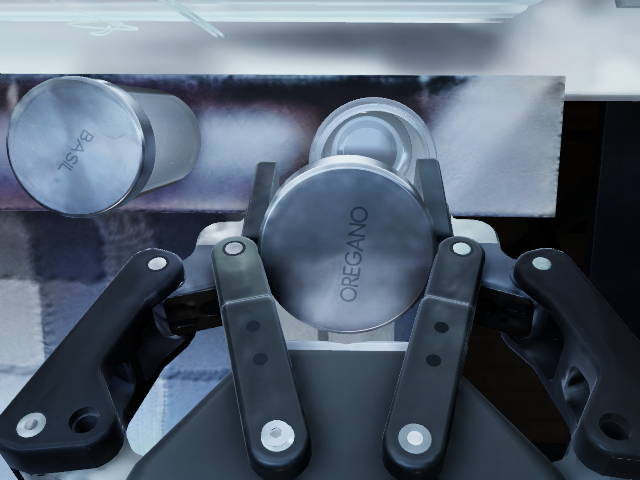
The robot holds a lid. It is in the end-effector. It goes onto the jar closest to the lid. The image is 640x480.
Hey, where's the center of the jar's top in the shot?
(374, 166)
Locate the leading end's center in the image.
(346, 237)
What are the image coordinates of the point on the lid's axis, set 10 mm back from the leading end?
(347, 248)
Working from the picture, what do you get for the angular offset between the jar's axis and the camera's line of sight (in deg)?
5°
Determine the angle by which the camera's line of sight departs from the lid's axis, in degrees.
16°
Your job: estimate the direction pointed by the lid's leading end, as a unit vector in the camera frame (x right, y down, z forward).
[0.03, -0.28, 0.96]
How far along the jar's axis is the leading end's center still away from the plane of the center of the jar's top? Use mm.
Hard to tell from nearly end-on: probably 18 to 39 mm. A look from the side would help.
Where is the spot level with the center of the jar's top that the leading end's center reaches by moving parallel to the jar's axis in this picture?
(346, 217)
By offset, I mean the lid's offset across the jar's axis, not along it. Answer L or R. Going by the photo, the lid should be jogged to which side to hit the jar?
R
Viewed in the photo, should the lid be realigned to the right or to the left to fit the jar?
Right
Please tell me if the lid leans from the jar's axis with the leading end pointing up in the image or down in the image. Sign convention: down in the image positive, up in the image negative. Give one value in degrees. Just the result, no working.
-5
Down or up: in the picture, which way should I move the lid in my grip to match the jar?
up
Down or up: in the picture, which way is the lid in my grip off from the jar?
down
